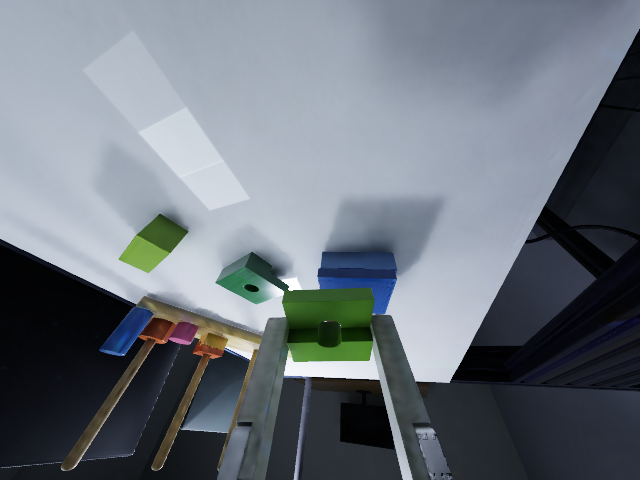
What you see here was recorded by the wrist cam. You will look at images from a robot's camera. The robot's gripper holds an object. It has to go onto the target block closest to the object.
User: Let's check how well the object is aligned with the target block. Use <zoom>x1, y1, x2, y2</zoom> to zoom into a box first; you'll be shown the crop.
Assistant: <zoom>240, 150, 480, 390</zoom>
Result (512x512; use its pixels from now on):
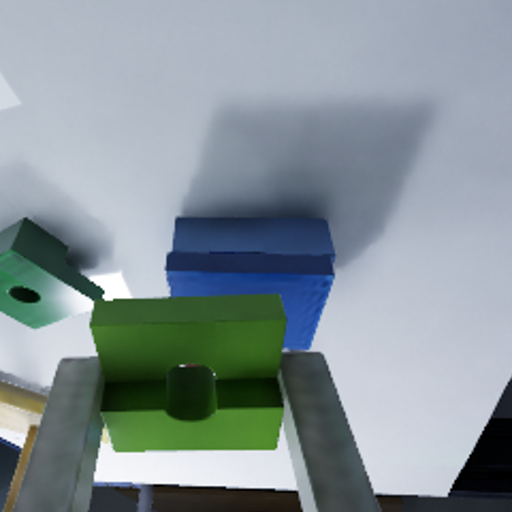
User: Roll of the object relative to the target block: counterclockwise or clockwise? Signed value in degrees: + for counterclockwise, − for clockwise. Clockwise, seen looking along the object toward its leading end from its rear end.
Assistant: -1
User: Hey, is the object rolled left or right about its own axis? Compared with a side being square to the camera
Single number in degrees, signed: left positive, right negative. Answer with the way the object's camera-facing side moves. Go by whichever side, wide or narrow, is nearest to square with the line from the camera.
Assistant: 1
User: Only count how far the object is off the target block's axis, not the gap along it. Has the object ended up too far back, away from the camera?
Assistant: No
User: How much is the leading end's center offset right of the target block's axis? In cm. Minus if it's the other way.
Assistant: -2.21
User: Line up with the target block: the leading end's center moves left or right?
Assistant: right
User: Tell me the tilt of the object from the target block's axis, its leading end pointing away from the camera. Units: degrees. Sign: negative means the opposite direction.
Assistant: 10
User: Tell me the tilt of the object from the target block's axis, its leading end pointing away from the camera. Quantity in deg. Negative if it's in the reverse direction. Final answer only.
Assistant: 10
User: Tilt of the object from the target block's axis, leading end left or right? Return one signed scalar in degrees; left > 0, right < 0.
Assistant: 5
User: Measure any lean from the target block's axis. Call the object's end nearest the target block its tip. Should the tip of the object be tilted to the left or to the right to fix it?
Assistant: The tip should be tilted to the right.
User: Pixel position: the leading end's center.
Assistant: (189, 352)
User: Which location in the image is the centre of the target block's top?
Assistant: (244, 314)
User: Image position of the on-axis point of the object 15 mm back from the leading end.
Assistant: (190, 393)
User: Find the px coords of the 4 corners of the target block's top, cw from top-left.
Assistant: (163, 270), (336, 274), (310, 350), (177, 343)
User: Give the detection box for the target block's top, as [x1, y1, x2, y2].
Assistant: [163, 270, 336, 350]
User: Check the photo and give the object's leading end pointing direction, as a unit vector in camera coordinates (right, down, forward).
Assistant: [0.01, -0.57, 0.82]
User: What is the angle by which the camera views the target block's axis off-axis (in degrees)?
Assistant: 62 degrees
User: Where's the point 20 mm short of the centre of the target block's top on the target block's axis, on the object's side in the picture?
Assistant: (246, 356)
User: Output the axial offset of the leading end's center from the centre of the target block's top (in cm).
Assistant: 3.39 cm
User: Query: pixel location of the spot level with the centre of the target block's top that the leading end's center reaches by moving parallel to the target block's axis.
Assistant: (194, 272)
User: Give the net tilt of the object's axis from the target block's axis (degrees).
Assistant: 12 degrees
